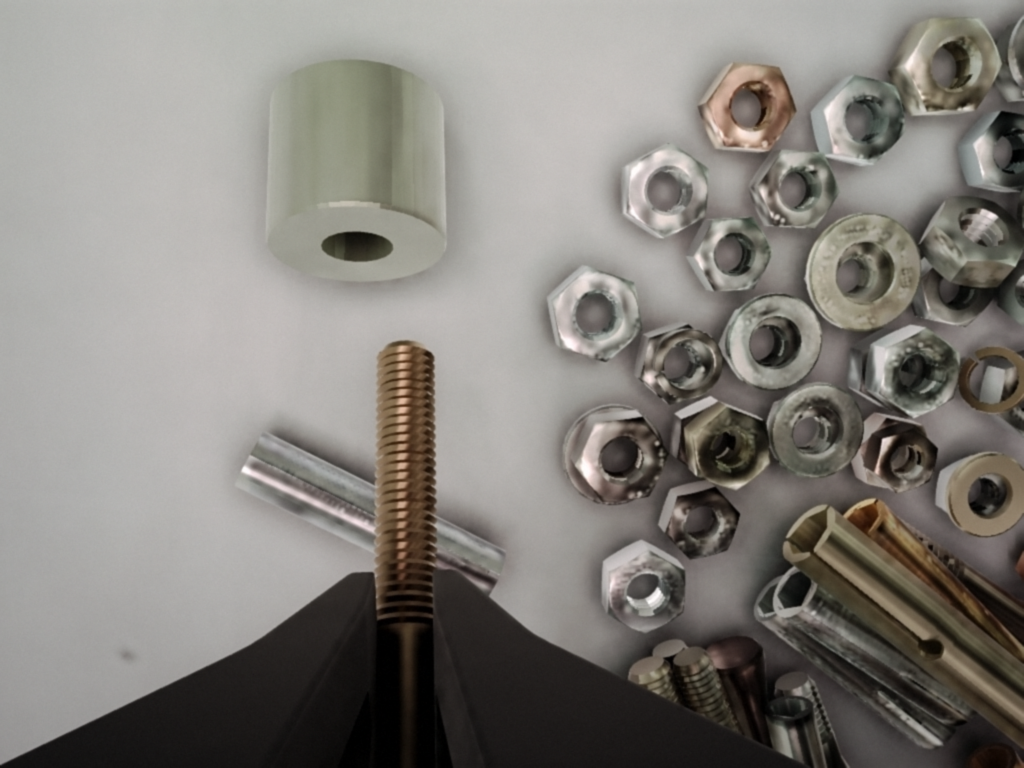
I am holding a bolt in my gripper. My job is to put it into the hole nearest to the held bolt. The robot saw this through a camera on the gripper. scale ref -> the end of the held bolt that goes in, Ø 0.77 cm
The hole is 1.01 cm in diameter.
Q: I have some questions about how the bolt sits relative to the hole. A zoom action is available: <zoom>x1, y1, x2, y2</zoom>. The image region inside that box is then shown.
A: <zoom>140, 100, 640, 600</zoom>
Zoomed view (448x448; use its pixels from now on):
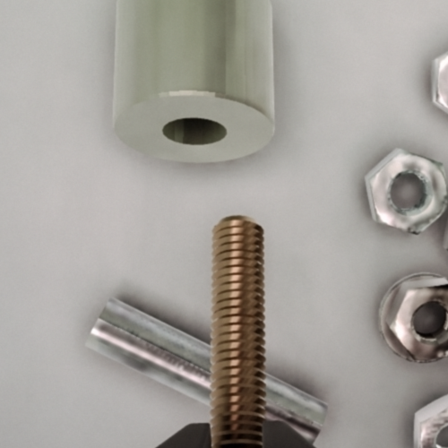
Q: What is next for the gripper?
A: Tilt the bolt's tail end 9° away from the viewer, pivoting on its leading end. Move the bolt 7 mm to the left and 3 mm away from the viewer. Then slide it straight in.
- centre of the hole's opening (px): (194, 131)
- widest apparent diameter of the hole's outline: 65 px
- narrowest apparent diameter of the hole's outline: 27 px
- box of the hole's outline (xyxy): [162, 117, 227, 145]
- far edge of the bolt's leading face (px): (237, 236)
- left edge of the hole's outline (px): (162, 131)
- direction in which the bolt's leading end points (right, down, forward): [-0.05, -0.90, 0.43]
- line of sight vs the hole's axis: 65°
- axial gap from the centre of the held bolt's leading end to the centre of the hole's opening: 17 mm
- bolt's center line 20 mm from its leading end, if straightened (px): (239, 357)
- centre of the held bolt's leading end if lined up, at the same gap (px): (194, 232)
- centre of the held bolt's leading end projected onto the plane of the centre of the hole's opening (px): (237, 123)
